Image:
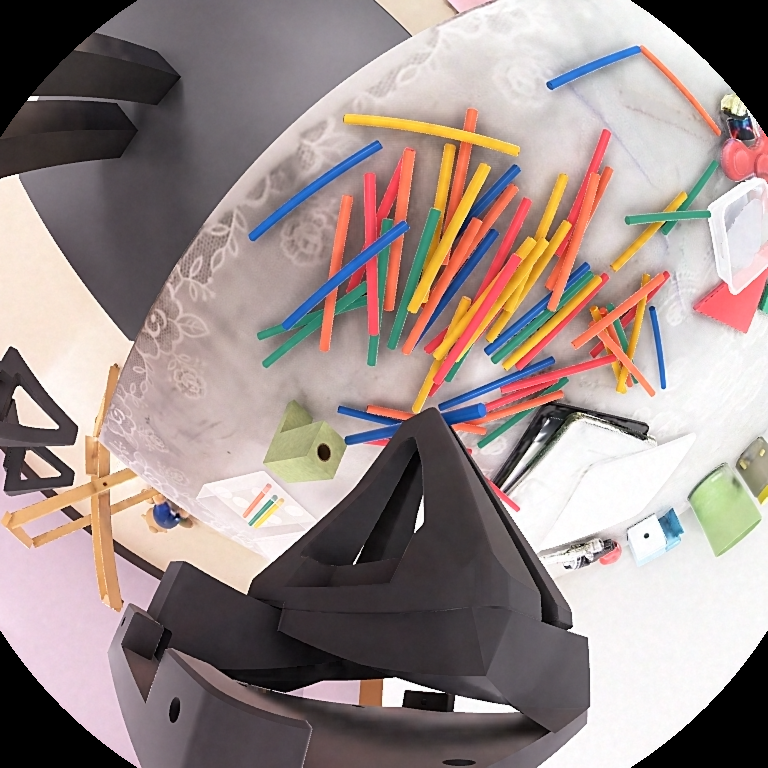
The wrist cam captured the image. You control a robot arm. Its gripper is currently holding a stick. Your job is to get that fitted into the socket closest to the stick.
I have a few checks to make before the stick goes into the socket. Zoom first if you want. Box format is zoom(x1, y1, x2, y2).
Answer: zoom(310, 380, 430, 500)
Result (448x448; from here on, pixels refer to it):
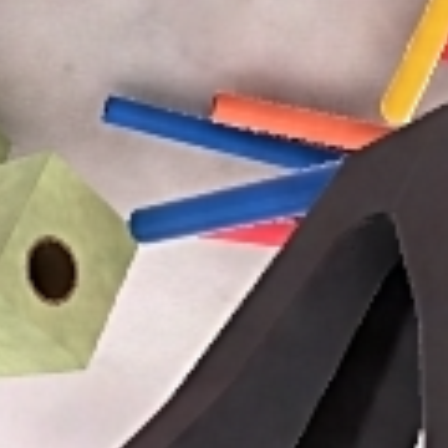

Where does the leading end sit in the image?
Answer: [142, 226]

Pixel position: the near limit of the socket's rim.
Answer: [29, 275]

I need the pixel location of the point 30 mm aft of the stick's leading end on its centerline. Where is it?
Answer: [295, 194]

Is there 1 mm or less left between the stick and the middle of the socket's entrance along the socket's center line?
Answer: No

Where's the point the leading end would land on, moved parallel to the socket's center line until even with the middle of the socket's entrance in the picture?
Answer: [124, 230]

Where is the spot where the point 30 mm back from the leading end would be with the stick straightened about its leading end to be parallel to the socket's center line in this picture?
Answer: [329, 183]

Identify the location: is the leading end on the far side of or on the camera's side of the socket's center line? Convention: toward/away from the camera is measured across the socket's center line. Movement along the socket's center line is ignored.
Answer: Far side

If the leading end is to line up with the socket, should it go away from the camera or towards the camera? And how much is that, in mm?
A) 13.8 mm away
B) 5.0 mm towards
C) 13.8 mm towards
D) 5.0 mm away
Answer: C

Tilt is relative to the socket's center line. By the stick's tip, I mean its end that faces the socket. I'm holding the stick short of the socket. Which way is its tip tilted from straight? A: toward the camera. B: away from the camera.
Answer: B

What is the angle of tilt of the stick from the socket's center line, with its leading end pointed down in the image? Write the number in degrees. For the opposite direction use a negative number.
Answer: -0.6
